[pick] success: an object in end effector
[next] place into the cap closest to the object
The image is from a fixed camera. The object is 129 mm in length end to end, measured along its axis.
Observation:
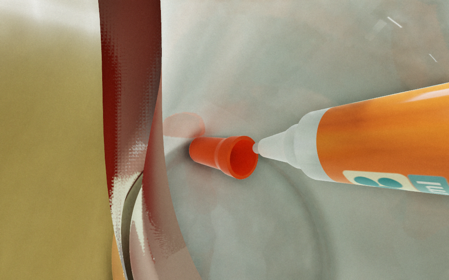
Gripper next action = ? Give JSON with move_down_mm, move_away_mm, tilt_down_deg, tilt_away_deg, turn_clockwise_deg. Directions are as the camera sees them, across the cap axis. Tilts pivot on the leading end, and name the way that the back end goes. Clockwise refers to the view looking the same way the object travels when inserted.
{"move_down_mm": 3.9, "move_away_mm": -2.4, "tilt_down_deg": 6, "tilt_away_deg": 12, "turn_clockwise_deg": 0}
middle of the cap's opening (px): (243, 157)
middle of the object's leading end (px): (255, 148)
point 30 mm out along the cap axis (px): (333, 175)
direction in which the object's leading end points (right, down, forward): [-0.48, 0.06, 0.87]
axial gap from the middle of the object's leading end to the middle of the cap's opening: 2.6 mm
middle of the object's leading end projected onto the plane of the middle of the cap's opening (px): (250, 147)
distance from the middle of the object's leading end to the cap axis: 4.5 mm
